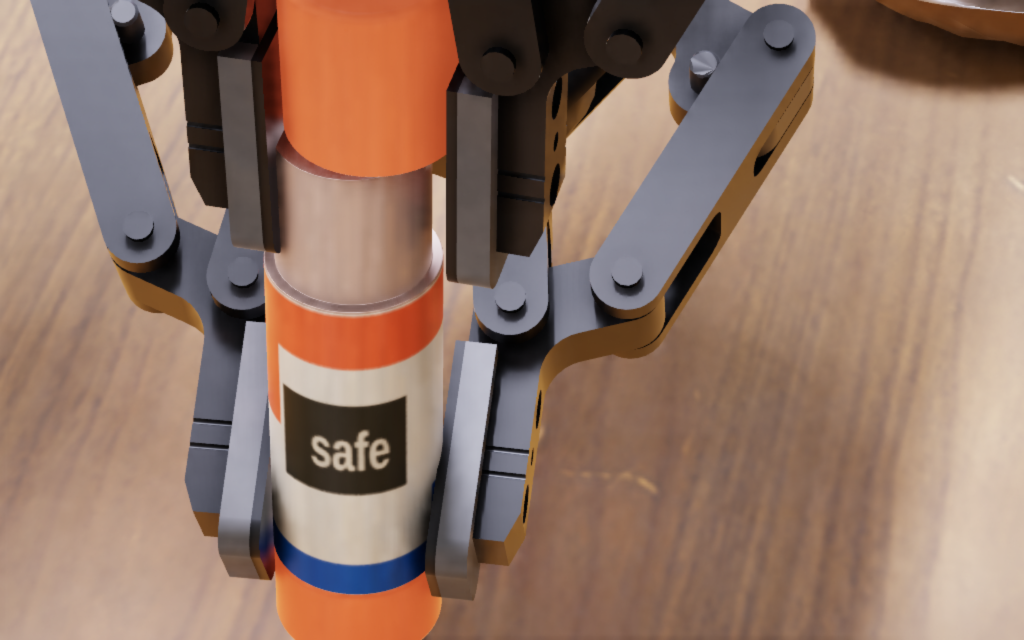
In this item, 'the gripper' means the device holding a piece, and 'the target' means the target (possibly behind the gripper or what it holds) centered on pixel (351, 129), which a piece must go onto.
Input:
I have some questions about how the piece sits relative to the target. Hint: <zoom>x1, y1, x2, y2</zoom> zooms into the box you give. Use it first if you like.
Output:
<zoom>200, 0, 600, 400</zoom>
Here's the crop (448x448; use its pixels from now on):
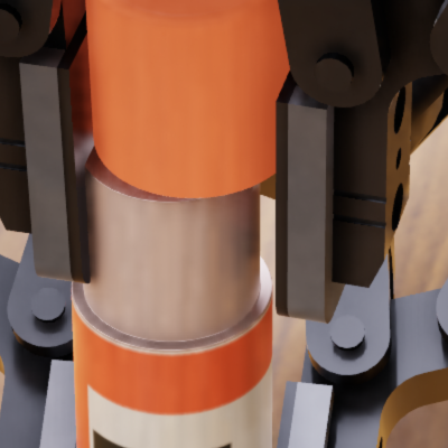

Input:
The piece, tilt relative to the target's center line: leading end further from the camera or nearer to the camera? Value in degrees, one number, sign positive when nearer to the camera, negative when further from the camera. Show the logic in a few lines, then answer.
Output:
If it were straight, the piece would be seen about 53° from end-on
It's seen about 51° from end-on
Its upper end leans 53 - 51 = 2° nearer to the camera, so its leading end points further from the camera
Answer: -2

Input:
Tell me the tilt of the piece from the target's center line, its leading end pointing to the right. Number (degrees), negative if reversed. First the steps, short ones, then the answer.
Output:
Leading end at (196, 133)
20 mm back along its center line: (191, 10)
If it were straight, that would be at (195, 8)
The difference has a component of 4.4 px to the left
At about 7.84 px/mm, that's 4.4 / 7.84 = 0.6 mm
Its upper end leans asin(0.6 / 20) = 2° that way, so its leading end points to the right
Answer: 2

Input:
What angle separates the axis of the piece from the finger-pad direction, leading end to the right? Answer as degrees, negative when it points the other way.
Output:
0

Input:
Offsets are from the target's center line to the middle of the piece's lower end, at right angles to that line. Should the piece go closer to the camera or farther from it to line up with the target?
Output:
Farther

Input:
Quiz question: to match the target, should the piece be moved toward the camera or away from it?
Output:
Away from it

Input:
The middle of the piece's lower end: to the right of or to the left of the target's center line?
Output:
right
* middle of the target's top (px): (169, 144)
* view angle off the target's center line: 52°
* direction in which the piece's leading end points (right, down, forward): [0.01, 0.75, 0.67]
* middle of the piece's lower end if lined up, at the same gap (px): (169, 128)
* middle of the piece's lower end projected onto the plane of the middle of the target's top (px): (196, 149)
